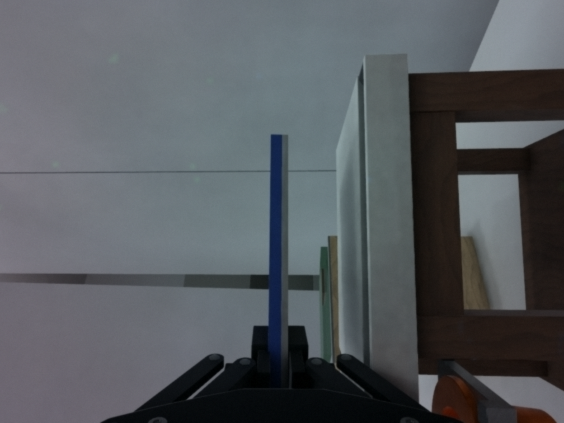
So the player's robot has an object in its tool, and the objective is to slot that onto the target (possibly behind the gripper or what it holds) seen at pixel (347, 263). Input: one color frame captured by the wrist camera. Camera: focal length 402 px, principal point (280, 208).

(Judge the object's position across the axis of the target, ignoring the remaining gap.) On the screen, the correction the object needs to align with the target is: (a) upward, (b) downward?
(a) upward

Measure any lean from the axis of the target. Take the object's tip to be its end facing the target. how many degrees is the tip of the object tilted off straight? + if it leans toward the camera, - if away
-5.6°

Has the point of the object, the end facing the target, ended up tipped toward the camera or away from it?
Away from it

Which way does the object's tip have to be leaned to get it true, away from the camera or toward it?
Toward
